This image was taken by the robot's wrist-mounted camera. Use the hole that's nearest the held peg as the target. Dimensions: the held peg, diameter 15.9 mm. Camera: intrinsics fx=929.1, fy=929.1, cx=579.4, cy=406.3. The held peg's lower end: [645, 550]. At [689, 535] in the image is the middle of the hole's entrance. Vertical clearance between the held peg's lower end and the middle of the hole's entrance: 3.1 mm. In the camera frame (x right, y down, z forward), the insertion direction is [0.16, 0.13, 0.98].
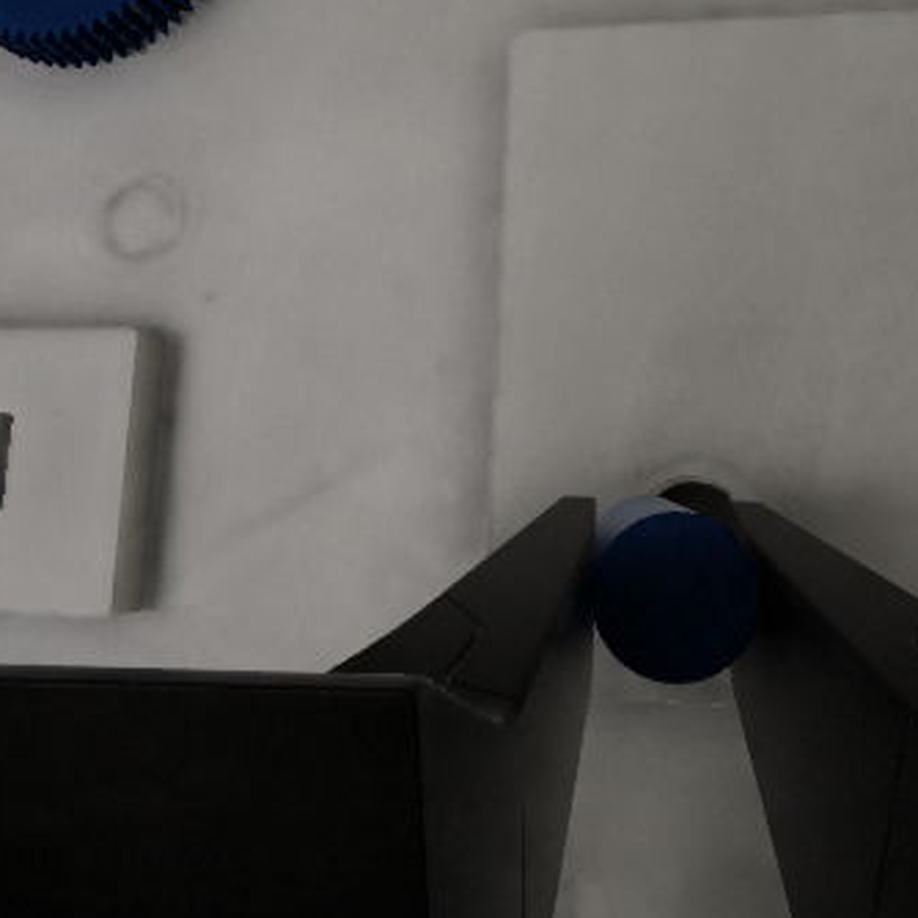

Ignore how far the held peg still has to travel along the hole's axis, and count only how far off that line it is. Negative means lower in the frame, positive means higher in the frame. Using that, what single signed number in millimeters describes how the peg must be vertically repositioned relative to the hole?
+2.2 mm

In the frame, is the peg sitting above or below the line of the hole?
Below

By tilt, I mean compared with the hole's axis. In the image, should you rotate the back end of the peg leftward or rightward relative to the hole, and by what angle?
Leftward, 8°

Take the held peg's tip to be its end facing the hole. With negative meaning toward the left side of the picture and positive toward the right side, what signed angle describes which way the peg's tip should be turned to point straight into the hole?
+8°

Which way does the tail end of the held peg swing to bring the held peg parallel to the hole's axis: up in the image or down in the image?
Up

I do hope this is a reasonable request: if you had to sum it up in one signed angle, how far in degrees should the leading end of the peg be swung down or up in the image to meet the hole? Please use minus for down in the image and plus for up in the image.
-4°
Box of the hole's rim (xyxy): [632, 477, 749, 594]
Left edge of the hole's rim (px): [631, 535]
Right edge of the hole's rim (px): [749, 535]
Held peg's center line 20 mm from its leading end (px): [655, 564]
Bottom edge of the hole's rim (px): [690, 594]
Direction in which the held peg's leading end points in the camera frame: [0.01, 0.06, 1.00]
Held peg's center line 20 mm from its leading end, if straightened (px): [631, 552]
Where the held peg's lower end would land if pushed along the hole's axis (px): [647, 549]
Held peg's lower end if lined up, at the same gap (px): [688, 535]
